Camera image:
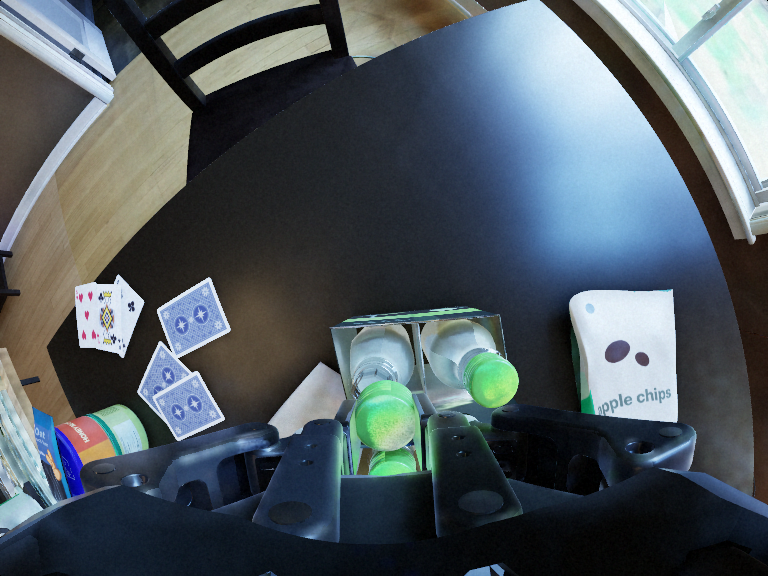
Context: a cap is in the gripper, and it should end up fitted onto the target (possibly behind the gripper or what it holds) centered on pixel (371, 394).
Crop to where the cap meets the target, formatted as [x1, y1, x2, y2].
[320, 310, 460, 450]
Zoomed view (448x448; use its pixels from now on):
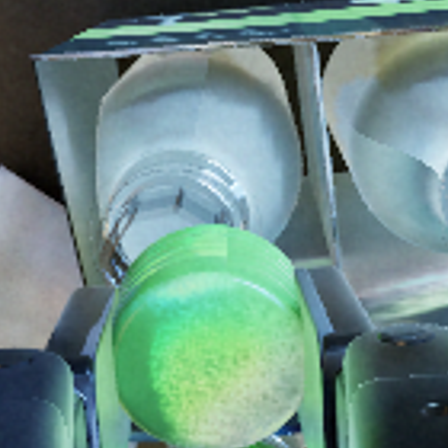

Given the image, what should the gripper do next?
Swing the cap's tail end 2.9° toward the viewer, pivoting on its leading end. Move the cap 7.4 mm to the left. Then slide it straight on.
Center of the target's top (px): x=165, y=269
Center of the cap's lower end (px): x=211, y=312
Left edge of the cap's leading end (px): x=117, y=297
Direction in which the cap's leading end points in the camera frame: [0.02, -0.04, 1.00]
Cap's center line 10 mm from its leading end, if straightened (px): x=209, y=338
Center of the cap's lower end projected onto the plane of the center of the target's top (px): x=214, y=276
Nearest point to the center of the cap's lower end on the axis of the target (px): x=157, y=304
